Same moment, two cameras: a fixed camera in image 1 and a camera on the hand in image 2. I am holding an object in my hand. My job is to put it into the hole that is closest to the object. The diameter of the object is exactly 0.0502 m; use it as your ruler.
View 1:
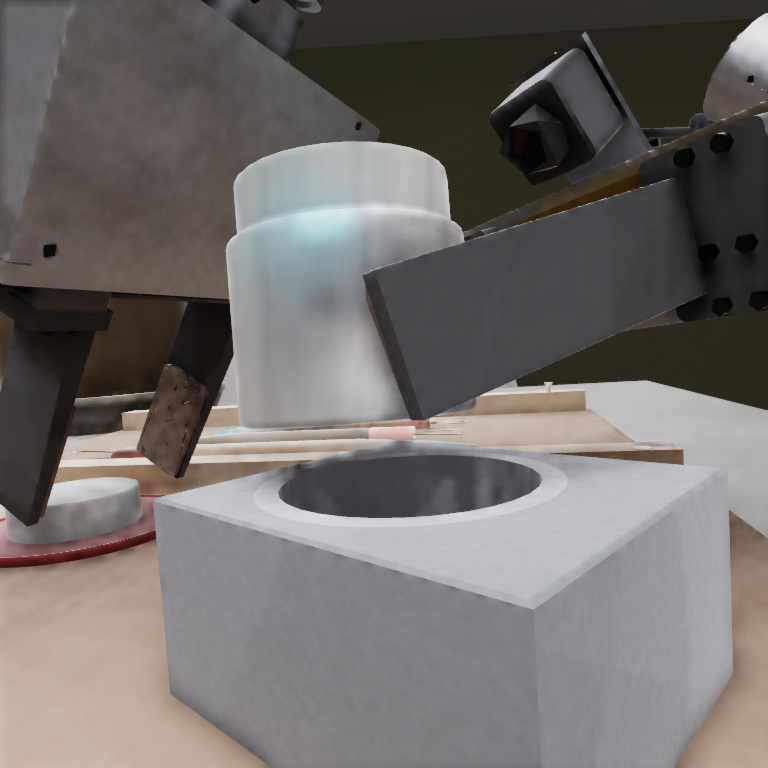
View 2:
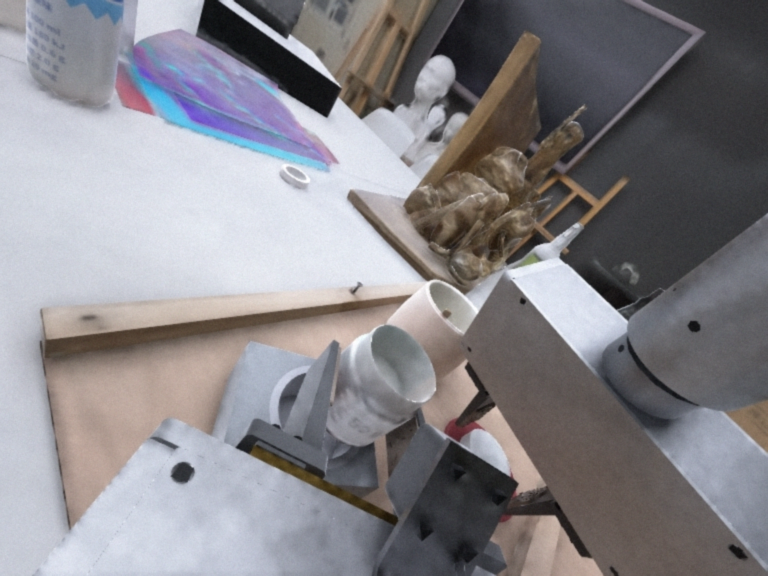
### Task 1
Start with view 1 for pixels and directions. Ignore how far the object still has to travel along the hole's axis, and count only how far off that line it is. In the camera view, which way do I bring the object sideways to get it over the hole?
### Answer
To the right

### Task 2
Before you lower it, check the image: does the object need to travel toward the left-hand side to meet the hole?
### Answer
No

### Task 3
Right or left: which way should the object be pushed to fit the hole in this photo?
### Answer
It should be pushed to the right.

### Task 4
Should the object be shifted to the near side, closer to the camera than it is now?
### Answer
Yes

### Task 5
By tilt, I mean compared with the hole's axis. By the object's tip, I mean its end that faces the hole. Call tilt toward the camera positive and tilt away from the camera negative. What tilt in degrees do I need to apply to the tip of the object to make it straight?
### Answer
-4°
